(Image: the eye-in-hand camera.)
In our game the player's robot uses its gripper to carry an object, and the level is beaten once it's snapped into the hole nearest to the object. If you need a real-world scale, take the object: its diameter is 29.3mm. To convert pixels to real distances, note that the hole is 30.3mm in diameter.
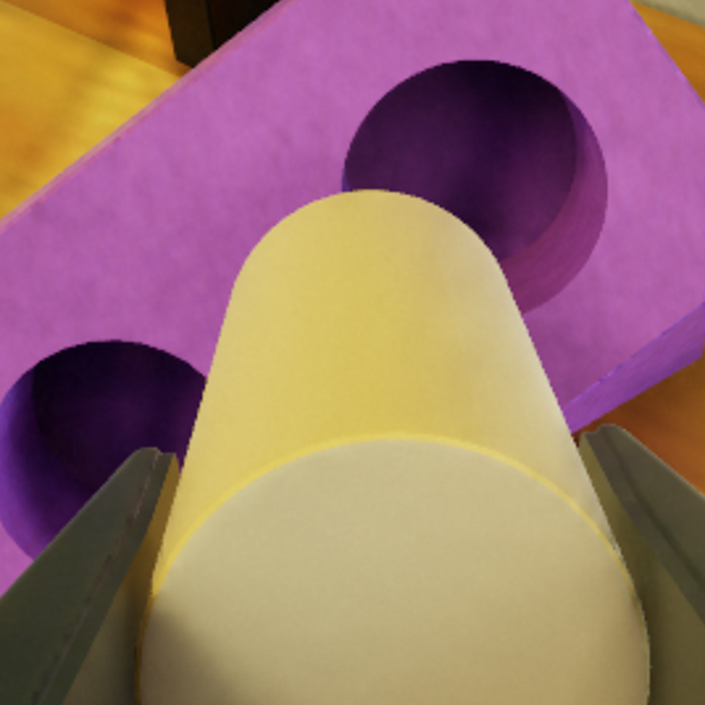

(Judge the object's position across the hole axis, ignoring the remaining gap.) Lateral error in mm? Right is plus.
-11.9 mm

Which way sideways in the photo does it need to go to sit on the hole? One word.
right

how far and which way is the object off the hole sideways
11.9 mm left

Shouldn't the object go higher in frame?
Yes

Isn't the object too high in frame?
No

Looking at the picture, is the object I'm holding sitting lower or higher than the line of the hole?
lower
